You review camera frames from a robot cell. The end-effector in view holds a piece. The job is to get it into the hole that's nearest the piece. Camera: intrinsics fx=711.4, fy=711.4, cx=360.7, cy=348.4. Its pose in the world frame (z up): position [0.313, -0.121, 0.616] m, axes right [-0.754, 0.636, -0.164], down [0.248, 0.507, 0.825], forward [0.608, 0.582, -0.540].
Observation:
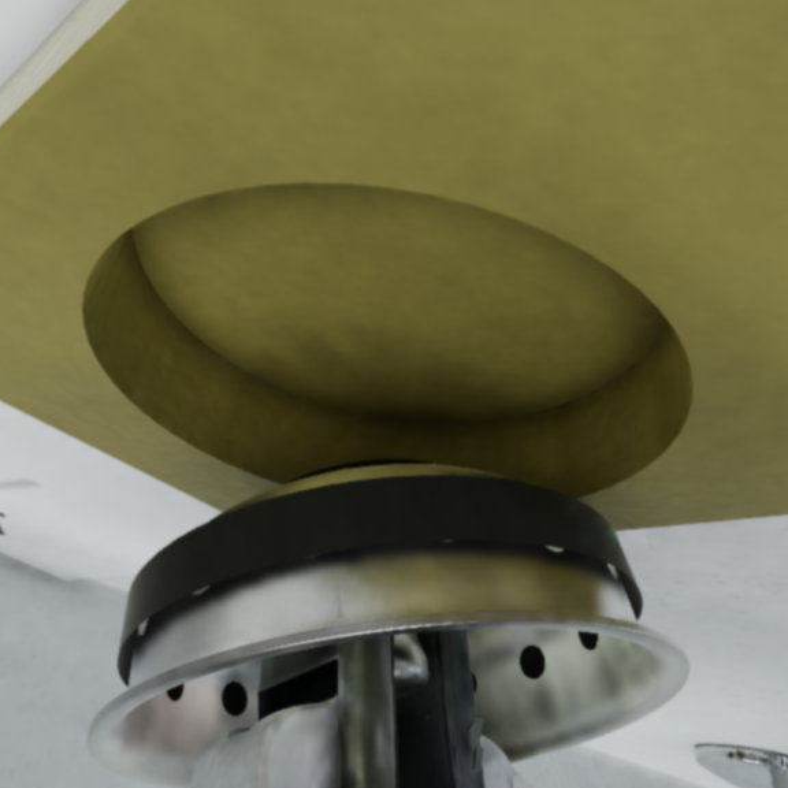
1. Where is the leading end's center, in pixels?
(368, 526)
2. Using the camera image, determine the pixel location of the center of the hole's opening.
(374, 400)
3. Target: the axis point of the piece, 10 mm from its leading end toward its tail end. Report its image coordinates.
(375, 583)
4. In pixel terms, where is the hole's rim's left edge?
(93, 351)
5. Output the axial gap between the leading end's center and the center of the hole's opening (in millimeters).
7.6
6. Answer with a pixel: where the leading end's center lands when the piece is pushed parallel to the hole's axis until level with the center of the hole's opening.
(375, 484)
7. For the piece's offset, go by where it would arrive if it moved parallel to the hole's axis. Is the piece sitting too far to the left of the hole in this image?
No
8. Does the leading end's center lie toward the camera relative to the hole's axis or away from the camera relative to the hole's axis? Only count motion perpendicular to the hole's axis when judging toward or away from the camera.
Away
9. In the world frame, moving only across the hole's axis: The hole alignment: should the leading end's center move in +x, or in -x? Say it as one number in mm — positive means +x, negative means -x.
-18.7
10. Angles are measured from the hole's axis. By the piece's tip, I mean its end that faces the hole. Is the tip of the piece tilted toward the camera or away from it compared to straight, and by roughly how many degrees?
Away from the camera, 9°
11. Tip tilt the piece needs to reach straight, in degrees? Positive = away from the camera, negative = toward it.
-9°
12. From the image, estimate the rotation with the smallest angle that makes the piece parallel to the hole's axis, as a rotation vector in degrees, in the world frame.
[4, 17, 0]
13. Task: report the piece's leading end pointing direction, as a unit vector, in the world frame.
[0.29, -0.07, -0.96]
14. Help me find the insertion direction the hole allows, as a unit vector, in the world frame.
[0.00, 0.00, -1.00]
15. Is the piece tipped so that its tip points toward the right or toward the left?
Its tip points toward the left.
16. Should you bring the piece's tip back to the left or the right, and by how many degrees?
The right, 15°
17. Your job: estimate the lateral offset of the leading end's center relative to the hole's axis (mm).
30.0
